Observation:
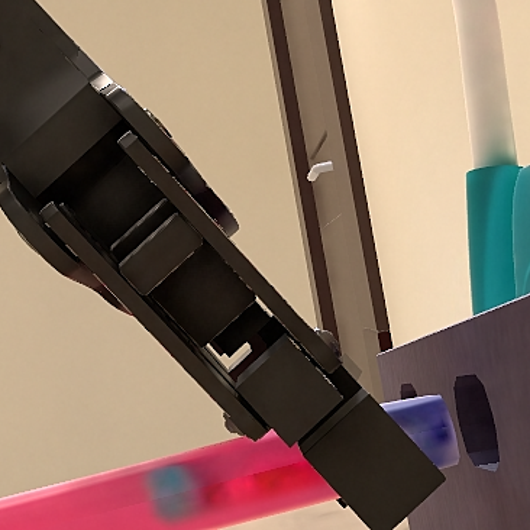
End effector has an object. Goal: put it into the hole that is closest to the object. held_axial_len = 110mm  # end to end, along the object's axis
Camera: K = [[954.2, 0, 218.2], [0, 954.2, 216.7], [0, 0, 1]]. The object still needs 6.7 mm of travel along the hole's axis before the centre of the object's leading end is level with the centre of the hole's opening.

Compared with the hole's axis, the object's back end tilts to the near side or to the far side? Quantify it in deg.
far side, 1°
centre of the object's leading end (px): x=442, y=428
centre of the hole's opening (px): x=474, y=421
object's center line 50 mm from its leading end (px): x=176, y=487
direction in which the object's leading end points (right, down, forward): [0.98, -0.22, 0.00]
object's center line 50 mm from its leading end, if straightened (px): x=174, y=472
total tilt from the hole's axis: 3°
